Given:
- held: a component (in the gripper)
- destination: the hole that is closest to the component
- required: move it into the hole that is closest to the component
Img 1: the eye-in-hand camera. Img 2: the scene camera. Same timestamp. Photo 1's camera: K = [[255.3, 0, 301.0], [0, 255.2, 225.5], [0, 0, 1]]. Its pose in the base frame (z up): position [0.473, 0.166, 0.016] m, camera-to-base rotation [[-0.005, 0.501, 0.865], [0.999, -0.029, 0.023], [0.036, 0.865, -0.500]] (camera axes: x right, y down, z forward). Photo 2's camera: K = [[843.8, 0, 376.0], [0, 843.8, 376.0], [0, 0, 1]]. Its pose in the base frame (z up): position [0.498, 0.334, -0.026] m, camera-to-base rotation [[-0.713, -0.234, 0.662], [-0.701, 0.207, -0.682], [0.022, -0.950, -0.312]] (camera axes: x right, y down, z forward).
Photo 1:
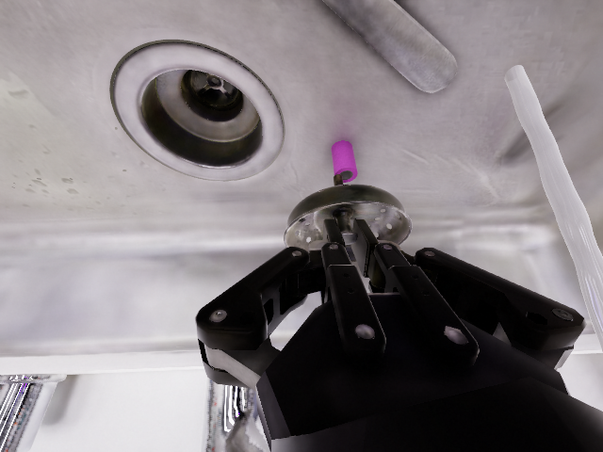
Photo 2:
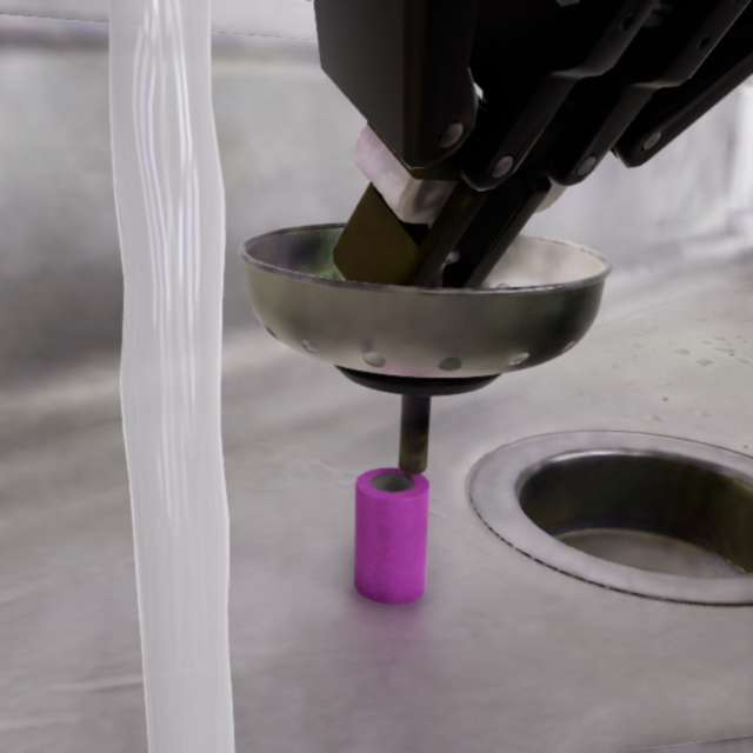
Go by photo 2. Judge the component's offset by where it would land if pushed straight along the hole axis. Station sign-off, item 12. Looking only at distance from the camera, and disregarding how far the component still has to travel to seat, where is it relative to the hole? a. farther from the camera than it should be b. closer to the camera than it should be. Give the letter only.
a
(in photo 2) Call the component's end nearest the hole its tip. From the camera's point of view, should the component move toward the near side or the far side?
Toward the near side.
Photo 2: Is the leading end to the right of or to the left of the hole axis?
Right
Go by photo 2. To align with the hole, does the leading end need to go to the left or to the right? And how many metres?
Left, 0.0044 m
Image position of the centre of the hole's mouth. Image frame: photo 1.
[346, 175]
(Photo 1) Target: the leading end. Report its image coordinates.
[337, 176]
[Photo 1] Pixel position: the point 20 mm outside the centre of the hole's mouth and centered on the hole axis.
[349, 197]
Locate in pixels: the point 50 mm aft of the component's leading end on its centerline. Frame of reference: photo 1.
[345, 236]
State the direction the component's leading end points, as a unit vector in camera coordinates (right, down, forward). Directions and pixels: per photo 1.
[-0.03, -0.86, 0.51]
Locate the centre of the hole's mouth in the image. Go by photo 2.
[392, 482]
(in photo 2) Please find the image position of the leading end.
[412, 470]
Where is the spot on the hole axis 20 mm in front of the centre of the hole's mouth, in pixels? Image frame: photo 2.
[395, 400]
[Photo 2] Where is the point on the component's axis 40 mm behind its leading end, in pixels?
[421, 303]
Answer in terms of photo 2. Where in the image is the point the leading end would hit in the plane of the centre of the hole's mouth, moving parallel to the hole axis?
[412, 475]
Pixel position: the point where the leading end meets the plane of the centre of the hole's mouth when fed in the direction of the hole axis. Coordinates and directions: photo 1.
[337, 175]
